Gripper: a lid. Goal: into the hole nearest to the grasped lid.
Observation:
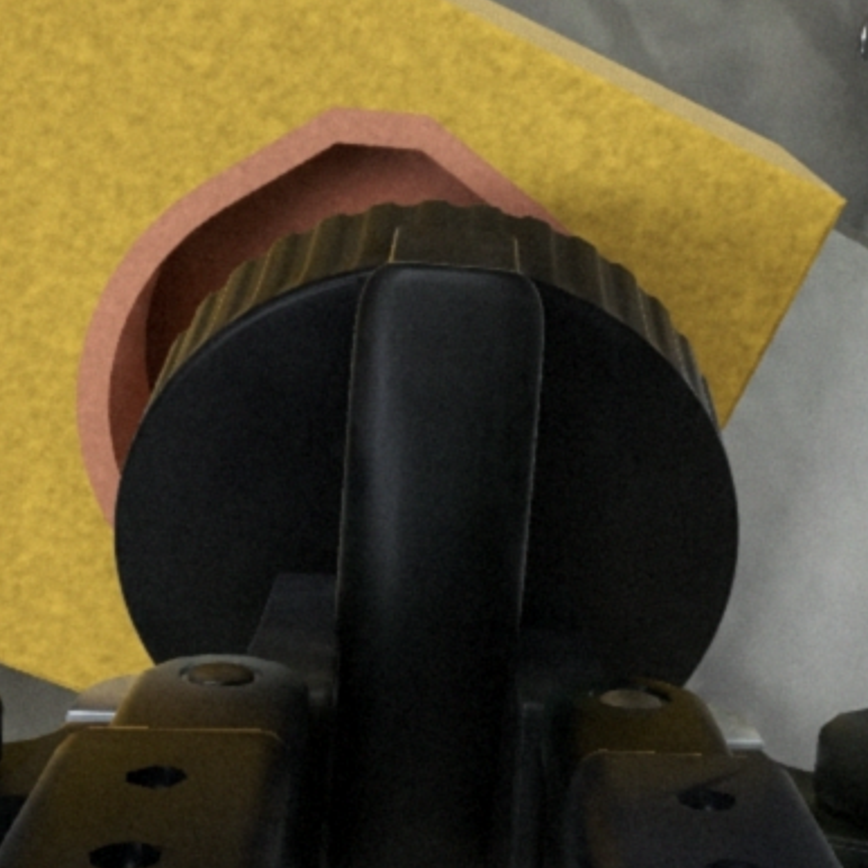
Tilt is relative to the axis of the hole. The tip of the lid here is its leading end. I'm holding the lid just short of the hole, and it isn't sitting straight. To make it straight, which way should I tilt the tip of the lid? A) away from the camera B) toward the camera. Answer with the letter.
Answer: A

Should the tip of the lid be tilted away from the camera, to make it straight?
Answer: Yes

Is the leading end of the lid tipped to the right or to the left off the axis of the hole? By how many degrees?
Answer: 0.8° right

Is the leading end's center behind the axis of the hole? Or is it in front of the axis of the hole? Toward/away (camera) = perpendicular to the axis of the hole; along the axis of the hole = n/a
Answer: In front

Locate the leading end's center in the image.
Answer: [437, 471]

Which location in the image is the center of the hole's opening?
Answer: [363, 417]

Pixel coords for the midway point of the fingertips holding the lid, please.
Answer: [418, 691]

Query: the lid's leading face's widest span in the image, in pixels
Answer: 572

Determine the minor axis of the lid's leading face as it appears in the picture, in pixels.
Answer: 506

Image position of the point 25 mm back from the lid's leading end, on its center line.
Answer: [431, 577]

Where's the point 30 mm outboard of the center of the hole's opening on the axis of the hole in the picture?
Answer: [352, 497]

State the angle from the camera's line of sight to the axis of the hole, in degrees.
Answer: 19.3

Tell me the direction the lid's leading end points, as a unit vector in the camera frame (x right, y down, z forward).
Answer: [-0.08, -0.41, 0.91]

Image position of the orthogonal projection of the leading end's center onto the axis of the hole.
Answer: [351, 503]

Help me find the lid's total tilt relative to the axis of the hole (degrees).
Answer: 6.2
